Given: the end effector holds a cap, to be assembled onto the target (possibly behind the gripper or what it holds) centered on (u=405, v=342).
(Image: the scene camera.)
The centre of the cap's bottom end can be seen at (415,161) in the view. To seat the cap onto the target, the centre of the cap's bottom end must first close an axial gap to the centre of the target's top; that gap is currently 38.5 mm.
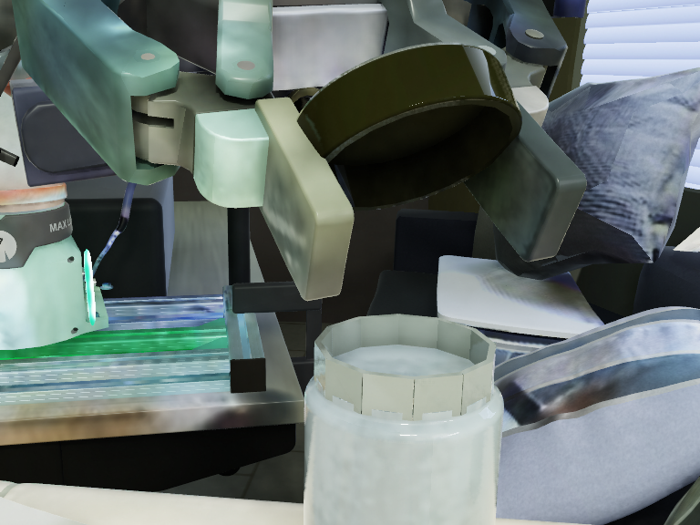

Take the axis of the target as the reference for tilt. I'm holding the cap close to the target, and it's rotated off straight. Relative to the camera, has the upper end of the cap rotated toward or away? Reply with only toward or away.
away
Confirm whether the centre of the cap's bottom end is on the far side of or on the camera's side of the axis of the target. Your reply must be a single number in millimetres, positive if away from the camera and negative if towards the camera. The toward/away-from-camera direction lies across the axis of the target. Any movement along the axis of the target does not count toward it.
-0.7
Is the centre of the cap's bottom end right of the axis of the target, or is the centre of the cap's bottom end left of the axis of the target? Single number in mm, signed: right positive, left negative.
+0.3
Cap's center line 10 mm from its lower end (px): (400,118)
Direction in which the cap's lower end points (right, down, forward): [0.28, 0.91, -0.30]
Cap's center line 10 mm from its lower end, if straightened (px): (417,109)
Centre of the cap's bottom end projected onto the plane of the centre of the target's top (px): (407,344)
